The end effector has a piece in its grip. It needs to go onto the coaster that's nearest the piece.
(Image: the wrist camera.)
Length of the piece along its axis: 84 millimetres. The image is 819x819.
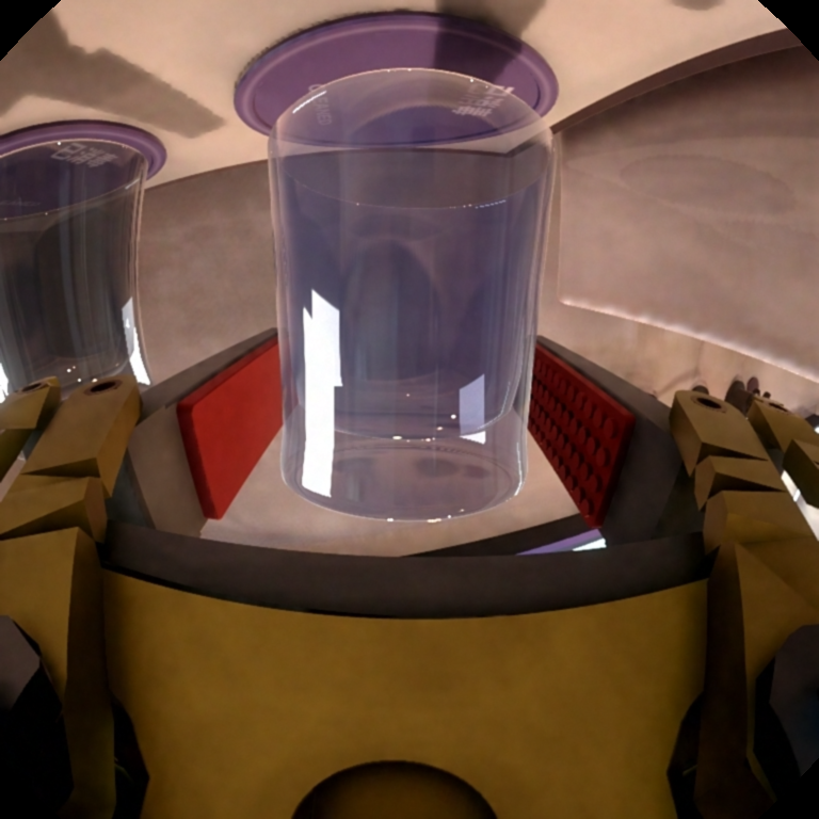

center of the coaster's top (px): (396, 103)
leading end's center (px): (412, 159)
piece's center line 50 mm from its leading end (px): (406, 340)
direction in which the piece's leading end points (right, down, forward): [0.03, -0.99, -0.15]
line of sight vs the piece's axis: 60°
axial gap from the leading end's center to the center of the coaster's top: 19.5 mm
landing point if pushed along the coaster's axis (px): (409, 97)
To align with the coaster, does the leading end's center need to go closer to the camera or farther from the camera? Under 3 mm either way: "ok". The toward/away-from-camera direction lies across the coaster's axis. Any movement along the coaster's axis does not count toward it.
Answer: farther
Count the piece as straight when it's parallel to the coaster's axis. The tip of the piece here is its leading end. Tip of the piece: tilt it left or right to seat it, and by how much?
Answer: Left by 4°
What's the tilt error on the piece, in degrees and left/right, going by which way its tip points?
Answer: 4° right
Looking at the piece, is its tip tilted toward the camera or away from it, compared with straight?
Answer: away
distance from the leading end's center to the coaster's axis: 5.4 mm
